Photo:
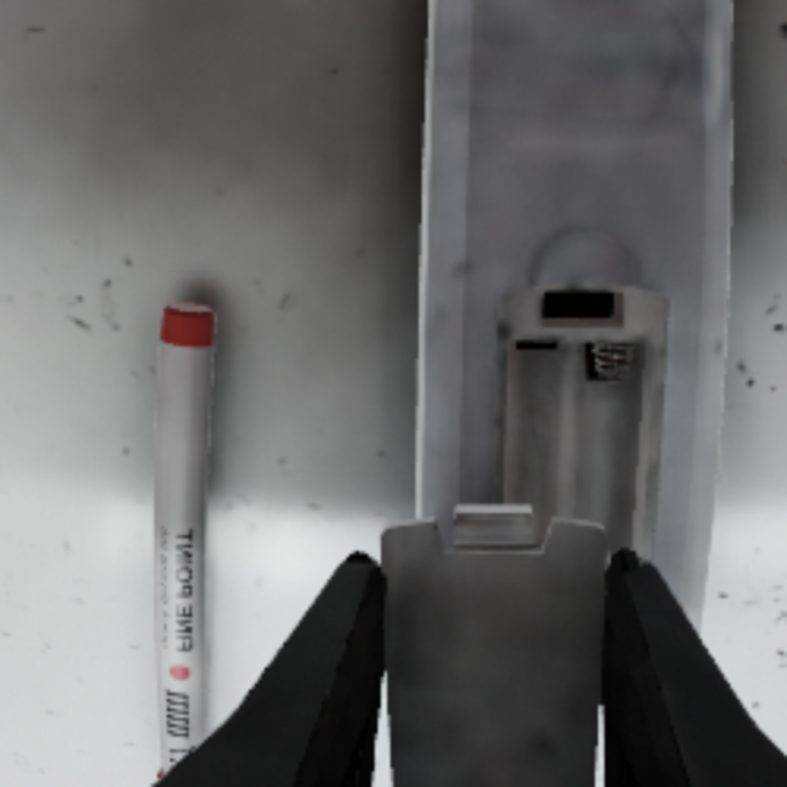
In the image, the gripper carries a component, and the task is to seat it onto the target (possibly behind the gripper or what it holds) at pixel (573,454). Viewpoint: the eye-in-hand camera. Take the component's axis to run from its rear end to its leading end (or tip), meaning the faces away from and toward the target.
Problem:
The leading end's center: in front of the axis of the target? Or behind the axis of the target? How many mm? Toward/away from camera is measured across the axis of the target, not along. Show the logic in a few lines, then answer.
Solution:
Leading end at (492, 510), target at (573, 454)
Gap along the axis ≈ 25.1 mm
Pushed straight on, it lands at (483, 444)
Its miss has a component of 34.0 px toward the viewer
Scale that way ≈ 6.18 px/mm
Offset = 34.0 / 6.18 = 5.5 mm
So: 5.5 mm in front
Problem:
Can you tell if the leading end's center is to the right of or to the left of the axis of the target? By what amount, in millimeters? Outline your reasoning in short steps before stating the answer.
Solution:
Leading end at (492, 510), target at (573, 454)
Gap along the axis ≈ 25.1 mm
Pushed straight on, it lands at (483, 444)
Its miss has a component of 83.1 px to the left
Scale that way ≈ 6.72 px/mm
Offset = 83.1 / 6.72 = 12.4 mm
So: 12.4 mm left
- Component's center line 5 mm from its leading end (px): (493, 524)
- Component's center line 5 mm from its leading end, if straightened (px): (495, 526)
